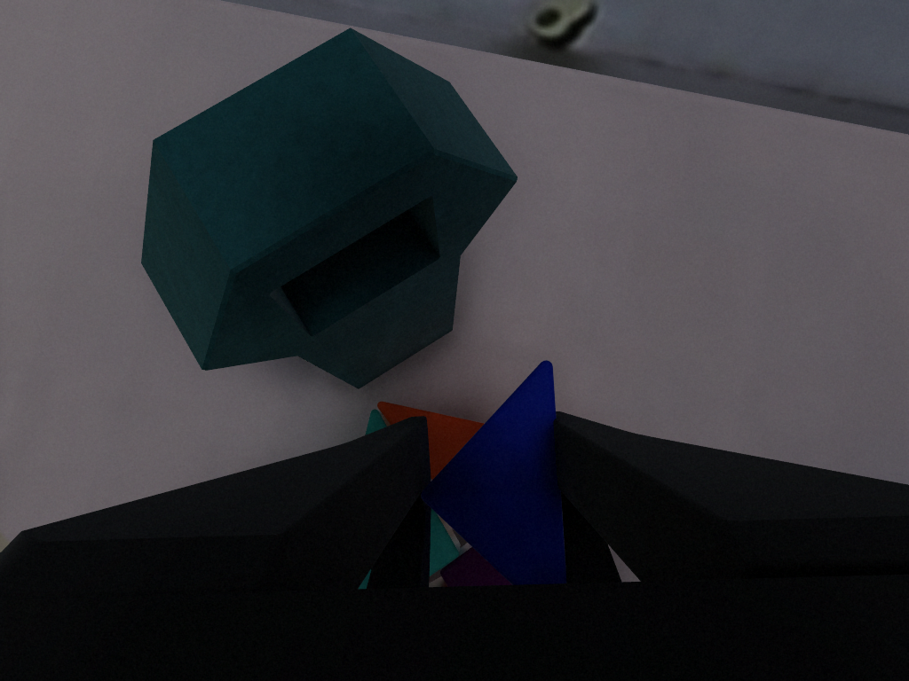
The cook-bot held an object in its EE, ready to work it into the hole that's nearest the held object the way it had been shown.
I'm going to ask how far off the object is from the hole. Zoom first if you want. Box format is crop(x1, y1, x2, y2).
crop(140, 20, 670, 550)
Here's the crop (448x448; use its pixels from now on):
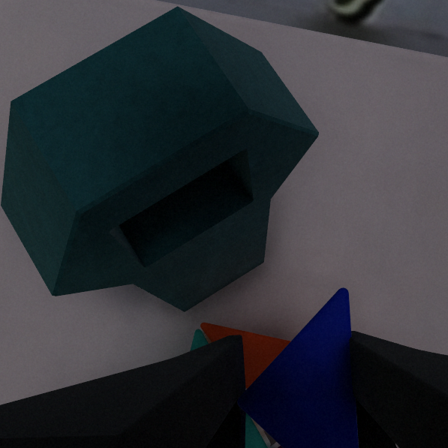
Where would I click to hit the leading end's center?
x=289, y=351
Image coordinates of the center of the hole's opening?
x=190, y=214
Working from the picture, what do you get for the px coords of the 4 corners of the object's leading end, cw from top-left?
x=342, y=284, x=332, y=312, x=246, y=405, x=234, y=402
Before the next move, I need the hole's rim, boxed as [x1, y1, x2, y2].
[108, 147, 253, 268]
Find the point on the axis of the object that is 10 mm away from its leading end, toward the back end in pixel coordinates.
x=328, y=386
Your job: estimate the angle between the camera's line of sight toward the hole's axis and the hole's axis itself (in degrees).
70.8
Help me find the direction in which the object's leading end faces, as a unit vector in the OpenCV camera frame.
[-0.73, -0.66, 0.19]
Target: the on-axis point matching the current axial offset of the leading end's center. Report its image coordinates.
x=281, y=355
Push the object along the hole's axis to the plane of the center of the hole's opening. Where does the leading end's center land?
x=200, y=211
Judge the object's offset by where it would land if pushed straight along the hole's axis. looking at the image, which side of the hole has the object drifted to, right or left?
right
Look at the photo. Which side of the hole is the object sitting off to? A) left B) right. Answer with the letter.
B
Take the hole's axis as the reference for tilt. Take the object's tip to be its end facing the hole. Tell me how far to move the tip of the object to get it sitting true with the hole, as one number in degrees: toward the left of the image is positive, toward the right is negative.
-14.5°
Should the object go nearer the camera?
Yes
